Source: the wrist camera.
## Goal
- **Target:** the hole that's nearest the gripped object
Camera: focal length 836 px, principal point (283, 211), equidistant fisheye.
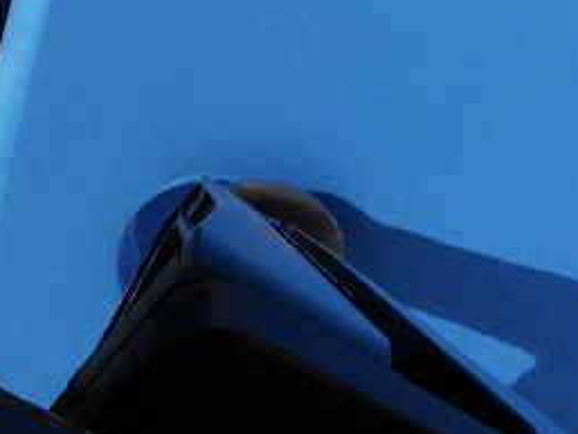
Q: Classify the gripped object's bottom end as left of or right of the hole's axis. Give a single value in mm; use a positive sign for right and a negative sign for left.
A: 6.8
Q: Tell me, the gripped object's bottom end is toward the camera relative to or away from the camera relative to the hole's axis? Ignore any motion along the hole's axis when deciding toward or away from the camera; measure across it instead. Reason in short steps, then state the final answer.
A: Leading end at (259, 256), hole at (218, 276)
Gap along the axis ≈ 9.5 mm
Pushed straight in, it lands at (262, 233)
Its miss has a component of 50.3 px toward the camera
Scale that way ≈ 4.61 px/mm
Offset = 50.3 / 4.61 = 10.9 mm
So: Toward
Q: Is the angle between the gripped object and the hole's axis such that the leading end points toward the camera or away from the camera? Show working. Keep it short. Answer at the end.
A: If it were straight, the gripped object would be seen about 28° from end-on
It's seen about 26° from end-on
Its back end leans 28 - 26 = 2° toward the camera, so its leading end points away from the camera
So: Away
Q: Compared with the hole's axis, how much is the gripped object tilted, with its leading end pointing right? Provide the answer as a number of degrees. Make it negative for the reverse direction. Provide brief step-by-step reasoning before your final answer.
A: Leading end at (259, 256)
10 mm back along its center line: (258, 282)
If it were straight, that would be at (255, 284)
The difference has a component of 2.6 px right
At about 5.98 px/mm, that's 2.6 / 5.98 = 0.4 mm
Its back end leans asin(0.4 / 10) = 2° that way, so its leading end points left
So: -2
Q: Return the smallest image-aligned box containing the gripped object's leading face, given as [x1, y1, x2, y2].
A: [175, 177, 343, 329]
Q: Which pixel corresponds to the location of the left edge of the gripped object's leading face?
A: (176, 242)
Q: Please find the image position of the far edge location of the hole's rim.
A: (204, 359)
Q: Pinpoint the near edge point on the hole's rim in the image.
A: (235, 182)
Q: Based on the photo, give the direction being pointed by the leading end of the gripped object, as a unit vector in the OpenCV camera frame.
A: [-0.01, -0.38, 0.92]
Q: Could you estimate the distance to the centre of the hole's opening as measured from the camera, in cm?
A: 16.2 cm
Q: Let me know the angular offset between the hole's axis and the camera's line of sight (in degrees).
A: 30 deg
